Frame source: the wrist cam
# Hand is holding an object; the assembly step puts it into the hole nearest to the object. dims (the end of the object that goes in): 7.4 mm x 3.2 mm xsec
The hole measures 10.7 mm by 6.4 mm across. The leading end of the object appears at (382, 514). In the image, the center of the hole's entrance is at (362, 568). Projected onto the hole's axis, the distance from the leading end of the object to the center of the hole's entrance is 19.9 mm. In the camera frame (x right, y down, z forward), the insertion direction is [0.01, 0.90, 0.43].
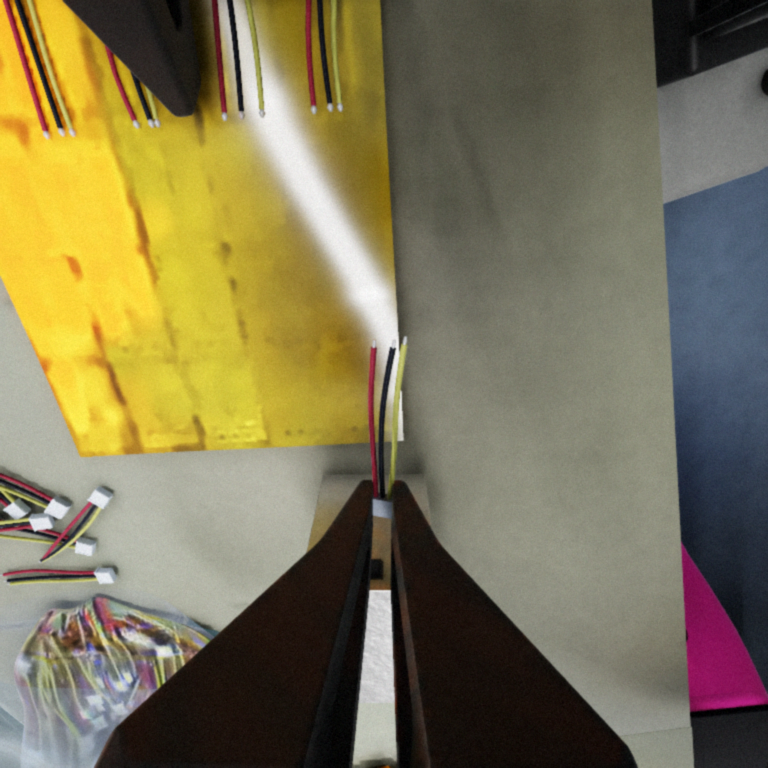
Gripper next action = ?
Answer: Tilt the object's rear end 4.7 degrees away from the camera, pivoting on its leading end. Roll it 13.0 degrees counterclockwise, as seen from its rear end. Move the object 6 mm left. Then push it straight in.

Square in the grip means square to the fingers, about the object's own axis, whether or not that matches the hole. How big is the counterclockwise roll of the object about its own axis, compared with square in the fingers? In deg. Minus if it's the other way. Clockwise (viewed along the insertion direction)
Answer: -11.7

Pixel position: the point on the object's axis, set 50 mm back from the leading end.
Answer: (384, 343)

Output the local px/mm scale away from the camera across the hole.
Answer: 2.9

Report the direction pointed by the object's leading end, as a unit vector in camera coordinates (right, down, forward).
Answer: [-0.01, 0.87, 0.50]

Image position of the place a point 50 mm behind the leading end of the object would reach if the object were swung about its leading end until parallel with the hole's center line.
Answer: (380, 336)

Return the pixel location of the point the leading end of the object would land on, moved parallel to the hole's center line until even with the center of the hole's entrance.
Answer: (382, 567)

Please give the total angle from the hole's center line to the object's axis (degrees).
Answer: 4.7 degrees
